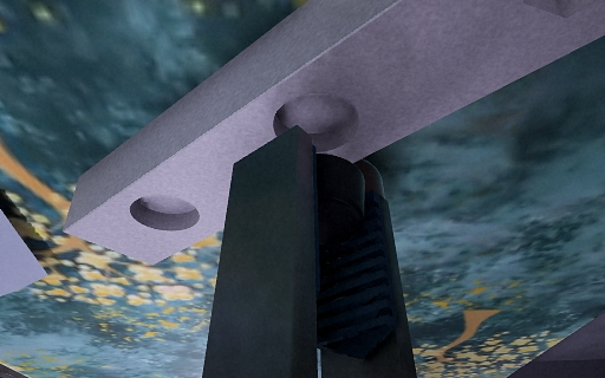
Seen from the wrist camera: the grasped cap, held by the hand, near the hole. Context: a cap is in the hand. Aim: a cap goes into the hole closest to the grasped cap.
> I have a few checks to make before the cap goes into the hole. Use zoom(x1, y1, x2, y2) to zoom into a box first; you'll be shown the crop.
zoom(250, 60, 440, 250)
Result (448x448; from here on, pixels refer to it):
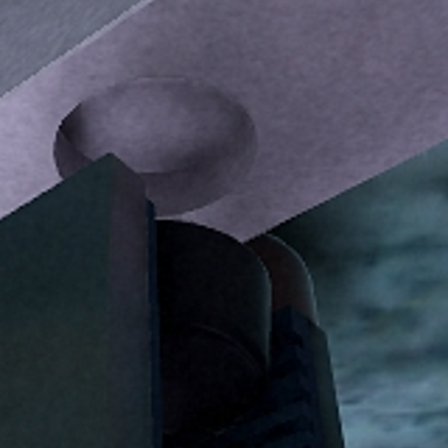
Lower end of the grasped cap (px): [162, 285]
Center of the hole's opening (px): [155, 152]
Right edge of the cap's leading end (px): [270, 286]
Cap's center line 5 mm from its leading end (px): [160, 319]
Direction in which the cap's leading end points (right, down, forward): [0.06, -0.82, 0.58]
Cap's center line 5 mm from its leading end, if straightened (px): [164, 319]
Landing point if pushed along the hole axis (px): [154, 162]

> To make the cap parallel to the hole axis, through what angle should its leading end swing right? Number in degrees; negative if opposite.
-4.9

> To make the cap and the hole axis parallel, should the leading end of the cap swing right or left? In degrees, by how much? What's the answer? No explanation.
4.9 deg left

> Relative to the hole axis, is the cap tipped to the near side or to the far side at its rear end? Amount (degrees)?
0.6 deg to the near side
